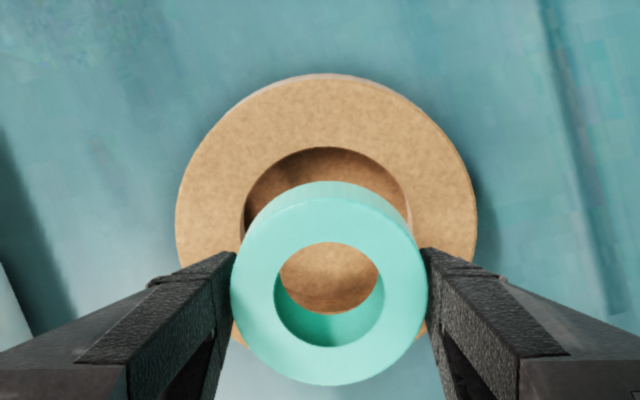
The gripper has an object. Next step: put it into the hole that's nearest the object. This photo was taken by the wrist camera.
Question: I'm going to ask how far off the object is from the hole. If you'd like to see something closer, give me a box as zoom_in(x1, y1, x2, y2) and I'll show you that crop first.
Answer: zoom_in(160, 60, 500, 400)
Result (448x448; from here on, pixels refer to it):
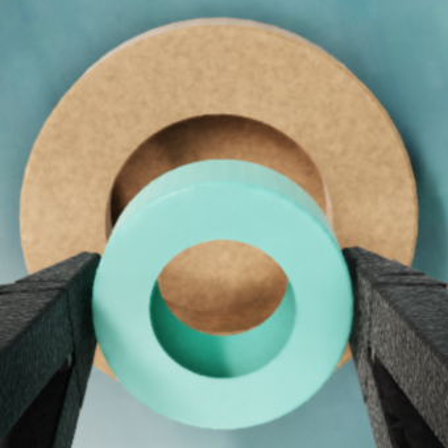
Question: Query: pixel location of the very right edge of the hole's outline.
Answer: (332, 221)
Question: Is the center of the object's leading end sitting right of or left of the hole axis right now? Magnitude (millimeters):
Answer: right, 0.3 mm
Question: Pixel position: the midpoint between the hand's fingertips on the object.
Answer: (221, 273)
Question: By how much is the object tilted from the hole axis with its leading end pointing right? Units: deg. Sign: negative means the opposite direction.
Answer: +1
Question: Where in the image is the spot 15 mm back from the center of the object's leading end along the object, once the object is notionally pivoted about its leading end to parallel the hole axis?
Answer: (224, 304)
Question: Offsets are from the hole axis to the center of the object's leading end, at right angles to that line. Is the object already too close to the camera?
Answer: No
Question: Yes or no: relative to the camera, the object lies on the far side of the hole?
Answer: Yes
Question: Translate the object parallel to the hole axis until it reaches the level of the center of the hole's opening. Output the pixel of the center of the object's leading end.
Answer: (220, 237)
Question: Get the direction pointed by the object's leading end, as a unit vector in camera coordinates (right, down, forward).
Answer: [0.01, -0.22, 0.97]
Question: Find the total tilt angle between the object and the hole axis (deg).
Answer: 2°
